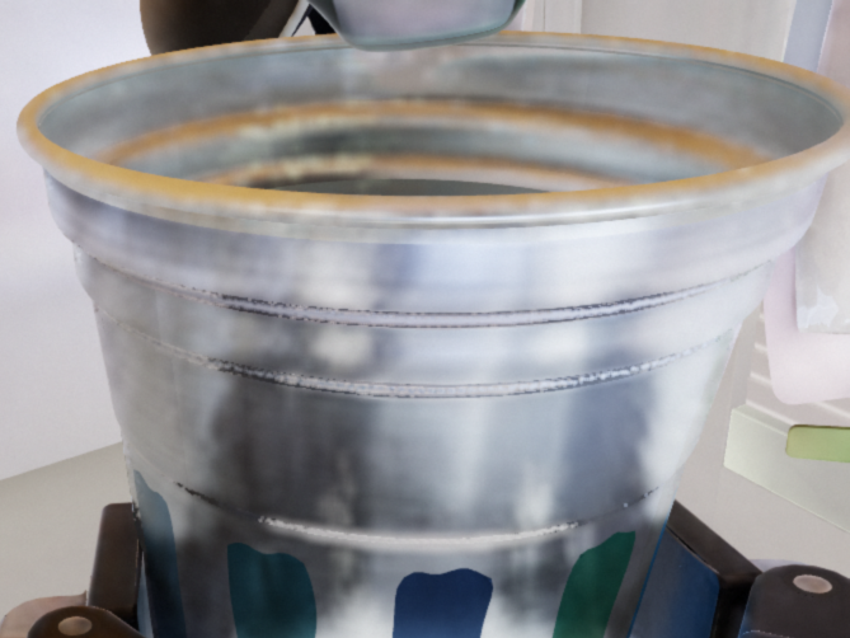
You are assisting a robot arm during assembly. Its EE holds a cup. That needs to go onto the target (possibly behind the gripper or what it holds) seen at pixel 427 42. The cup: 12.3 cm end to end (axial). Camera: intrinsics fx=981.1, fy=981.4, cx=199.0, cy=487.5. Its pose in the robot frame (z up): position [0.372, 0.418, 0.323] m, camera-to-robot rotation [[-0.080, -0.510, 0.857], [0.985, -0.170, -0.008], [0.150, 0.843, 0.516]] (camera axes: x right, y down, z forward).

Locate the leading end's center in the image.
(413, 85)

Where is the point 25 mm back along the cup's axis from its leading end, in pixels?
(398, 282)

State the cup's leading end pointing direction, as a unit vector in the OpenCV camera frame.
[-0.04, -0.84, -0.53]

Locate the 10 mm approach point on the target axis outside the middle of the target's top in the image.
(430, 134)

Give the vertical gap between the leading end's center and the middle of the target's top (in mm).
6

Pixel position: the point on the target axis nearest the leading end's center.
(429, 94)

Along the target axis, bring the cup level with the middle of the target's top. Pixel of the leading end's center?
(411, 36)

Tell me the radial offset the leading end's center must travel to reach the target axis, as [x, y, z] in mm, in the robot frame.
[-6.7, 0.1, 0.0]

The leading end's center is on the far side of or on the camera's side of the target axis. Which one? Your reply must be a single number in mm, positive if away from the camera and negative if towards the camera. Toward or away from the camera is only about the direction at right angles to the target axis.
+6

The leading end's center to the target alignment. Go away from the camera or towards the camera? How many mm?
6 mm towards

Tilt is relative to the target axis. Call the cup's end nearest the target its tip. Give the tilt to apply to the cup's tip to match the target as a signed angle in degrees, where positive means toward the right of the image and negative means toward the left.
-6°

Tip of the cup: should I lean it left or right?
Left.

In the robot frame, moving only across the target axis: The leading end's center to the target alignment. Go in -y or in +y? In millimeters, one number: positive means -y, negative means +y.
0

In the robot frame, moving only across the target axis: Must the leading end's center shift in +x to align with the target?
No

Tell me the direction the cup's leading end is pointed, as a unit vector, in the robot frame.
[-0.02, 0.11, -0.99]

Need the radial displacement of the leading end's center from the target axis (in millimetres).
7
